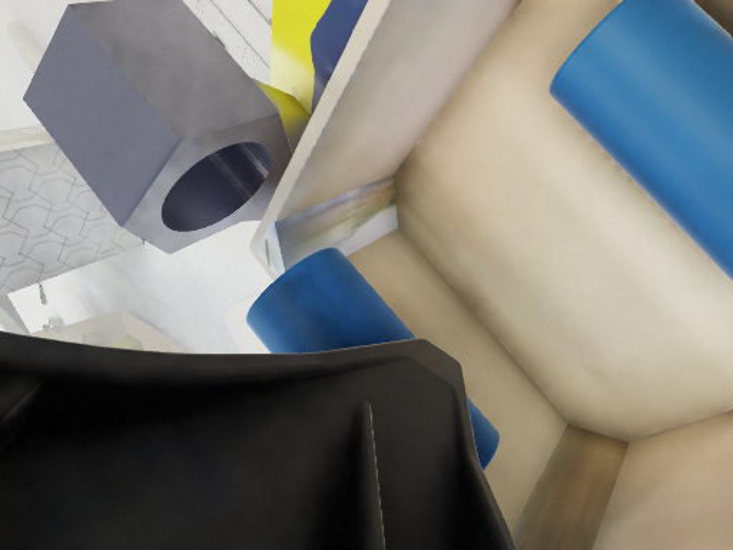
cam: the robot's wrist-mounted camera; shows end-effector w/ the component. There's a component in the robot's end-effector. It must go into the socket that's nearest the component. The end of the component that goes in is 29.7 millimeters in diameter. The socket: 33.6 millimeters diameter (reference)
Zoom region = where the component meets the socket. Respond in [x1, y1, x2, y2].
[30, 70, 400, 440]
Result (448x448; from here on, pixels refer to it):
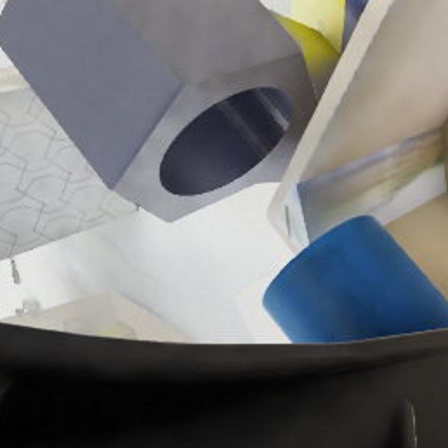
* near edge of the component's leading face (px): [305, 244]
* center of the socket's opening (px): [230, 144]
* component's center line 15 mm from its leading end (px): [363, 314]
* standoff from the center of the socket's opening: 33.3 mm
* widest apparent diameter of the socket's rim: 155 px
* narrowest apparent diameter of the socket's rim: 75 px
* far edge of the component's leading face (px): [328, 271]
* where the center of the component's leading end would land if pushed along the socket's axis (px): [224, 144]
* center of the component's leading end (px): [318, 259]
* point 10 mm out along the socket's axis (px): [257, 177]
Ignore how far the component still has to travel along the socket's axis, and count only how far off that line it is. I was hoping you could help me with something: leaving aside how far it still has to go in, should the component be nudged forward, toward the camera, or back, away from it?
back
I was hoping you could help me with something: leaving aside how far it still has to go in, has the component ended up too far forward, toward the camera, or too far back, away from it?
forward
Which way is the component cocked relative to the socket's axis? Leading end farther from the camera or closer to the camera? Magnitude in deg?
0.6° farther
